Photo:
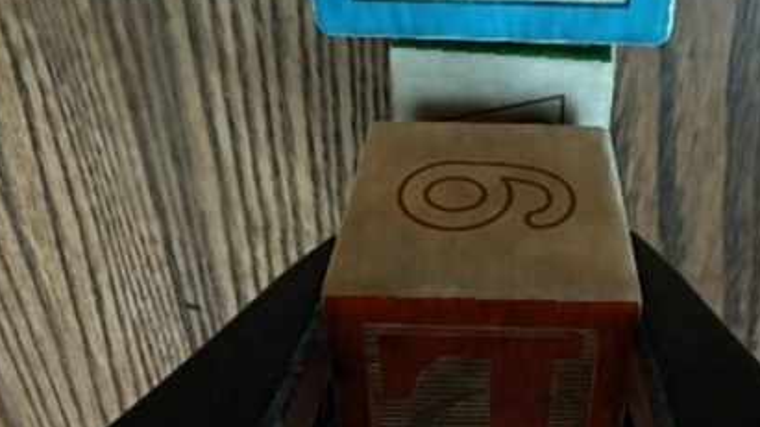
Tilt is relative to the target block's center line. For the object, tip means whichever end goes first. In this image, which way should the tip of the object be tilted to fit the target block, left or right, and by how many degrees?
Right, 7 degrees
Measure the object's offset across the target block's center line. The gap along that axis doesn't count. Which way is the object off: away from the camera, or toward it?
away
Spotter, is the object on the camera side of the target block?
No
